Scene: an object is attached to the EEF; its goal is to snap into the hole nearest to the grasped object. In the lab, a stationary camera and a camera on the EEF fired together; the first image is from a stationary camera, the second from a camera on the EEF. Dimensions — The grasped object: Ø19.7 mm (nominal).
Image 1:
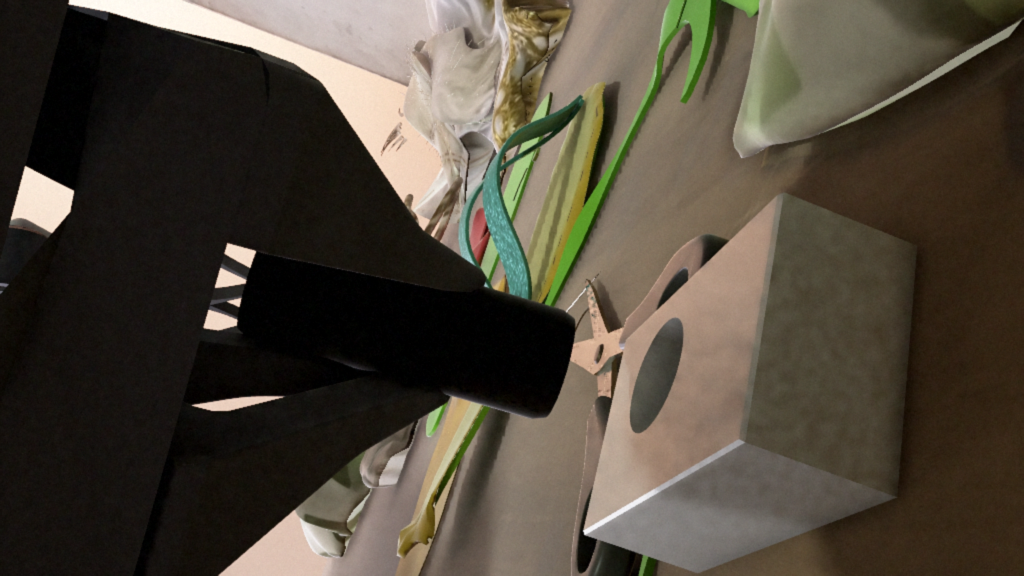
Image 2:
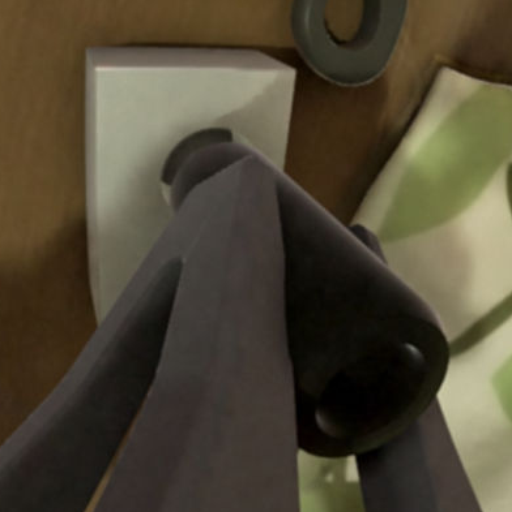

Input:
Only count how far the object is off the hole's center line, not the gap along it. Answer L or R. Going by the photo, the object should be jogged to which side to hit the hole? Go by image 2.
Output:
R

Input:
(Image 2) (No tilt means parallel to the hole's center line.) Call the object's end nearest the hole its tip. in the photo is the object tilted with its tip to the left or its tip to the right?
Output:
right

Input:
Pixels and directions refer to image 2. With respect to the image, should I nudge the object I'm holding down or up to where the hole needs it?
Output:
down

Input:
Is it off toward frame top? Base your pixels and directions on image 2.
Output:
Yes

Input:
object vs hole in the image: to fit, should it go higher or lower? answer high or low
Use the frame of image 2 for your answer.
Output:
low

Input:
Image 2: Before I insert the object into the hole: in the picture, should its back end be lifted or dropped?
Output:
Dropped

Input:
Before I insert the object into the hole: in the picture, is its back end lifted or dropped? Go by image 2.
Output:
Lifted

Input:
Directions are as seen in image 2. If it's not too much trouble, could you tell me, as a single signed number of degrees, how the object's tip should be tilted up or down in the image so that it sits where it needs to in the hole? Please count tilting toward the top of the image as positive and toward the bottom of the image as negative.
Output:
+4°
